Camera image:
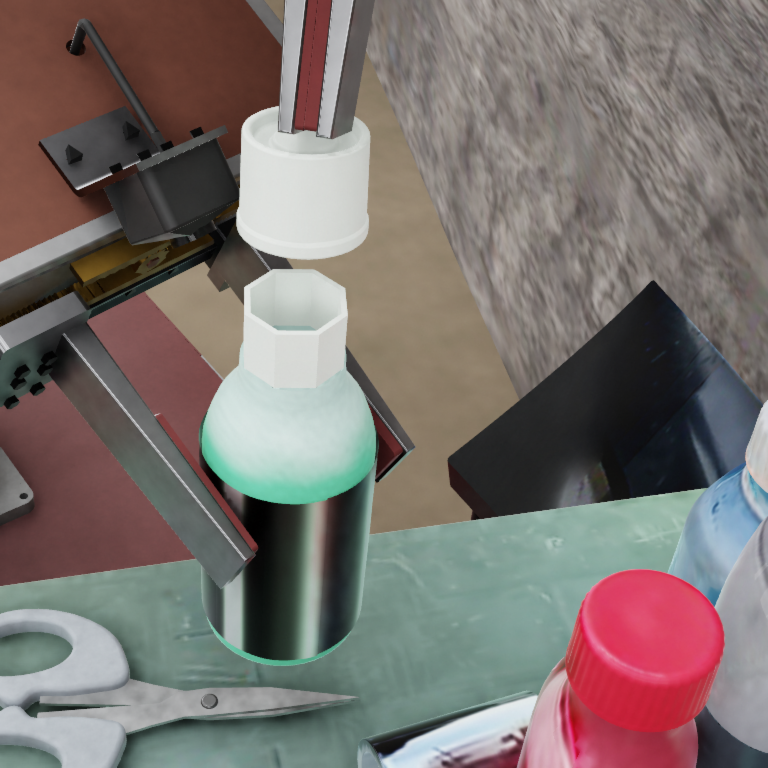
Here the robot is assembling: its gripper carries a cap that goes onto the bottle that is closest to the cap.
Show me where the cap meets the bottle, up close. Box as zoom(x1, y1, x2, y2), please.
zoom(130, 40, 490, 400)
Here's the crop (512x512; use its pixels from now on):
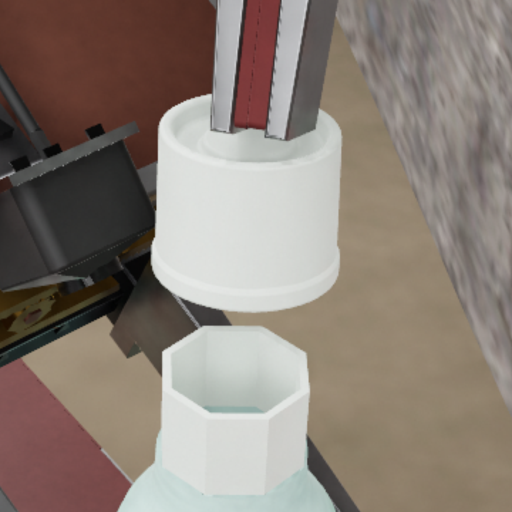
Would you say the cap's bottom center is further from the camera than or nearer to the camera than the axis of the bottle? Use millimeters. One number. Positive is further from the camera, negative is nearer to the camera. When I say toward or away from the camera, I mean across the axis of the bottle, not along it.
13
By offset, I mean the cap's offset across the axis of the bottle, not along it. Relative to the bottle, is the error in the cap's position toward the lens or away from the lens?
Away from the lens
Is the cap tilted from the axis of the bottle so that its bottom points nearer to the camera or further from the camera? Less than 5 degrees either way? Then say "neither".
Nearer
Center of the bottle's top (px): (235, 371)
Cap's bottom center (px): (245, 271)
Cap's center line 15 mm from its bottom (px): (248, 190)
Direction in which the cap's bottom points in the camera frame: [-0.07, 0.82, 0.57]
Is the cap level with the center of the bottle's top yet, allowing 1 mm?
No
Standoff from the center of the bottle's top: 11 mm
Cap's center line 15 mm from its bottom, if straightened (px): (248, 197)
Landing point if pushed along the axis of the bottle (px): (243, 322)
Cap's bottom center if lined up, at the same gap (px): (237, 320)
